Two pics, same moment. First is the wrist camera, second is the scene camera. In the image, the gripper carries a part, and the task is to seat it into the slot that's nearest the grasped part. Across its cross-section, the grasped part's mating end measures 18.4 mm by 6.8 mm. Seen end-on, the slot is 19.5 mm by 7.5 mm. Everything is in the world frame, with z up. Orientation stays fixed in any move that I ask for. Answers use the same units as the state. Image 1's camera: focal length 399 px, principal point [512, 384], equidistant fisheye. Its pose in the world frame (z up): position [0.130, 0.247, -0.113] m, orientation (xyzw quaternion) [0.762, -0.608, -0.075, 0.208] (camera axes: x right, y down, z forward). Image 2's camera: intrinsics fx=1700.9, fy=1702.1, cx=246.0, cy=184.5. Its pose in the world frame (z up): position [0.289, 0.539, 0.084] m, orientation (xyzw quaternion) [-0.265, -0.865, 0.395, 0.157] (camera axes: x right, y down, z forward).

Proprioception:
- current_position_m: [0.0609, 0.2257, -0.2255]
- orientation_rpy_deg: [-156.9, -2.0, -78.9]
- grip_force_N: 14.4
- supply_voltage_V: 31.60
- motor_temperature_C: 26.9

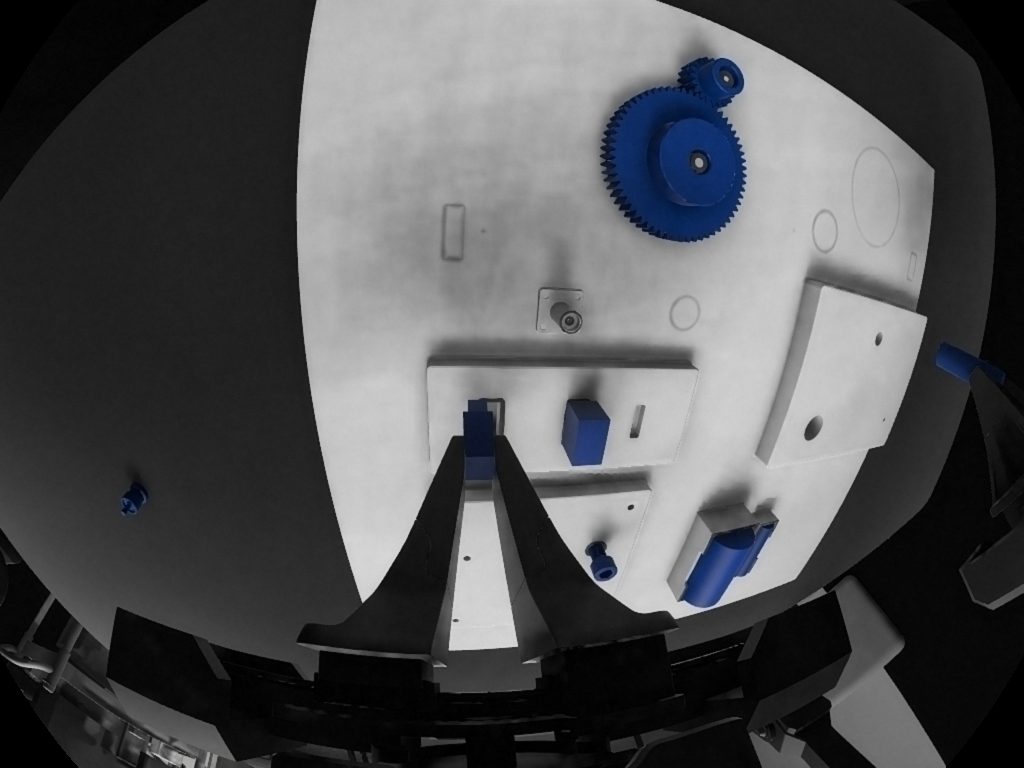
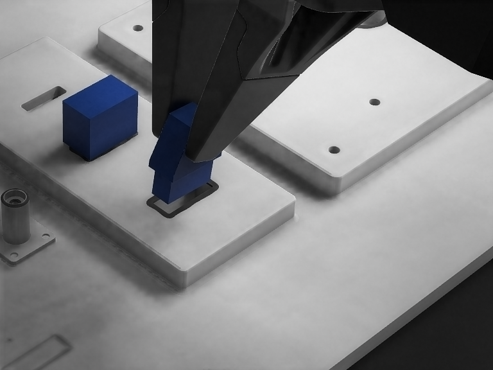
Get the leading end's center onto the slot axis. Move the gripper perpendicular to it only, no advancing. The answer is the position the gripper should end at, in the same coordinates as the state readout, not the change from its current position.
[0.0547, 0.2183, -0.2255]
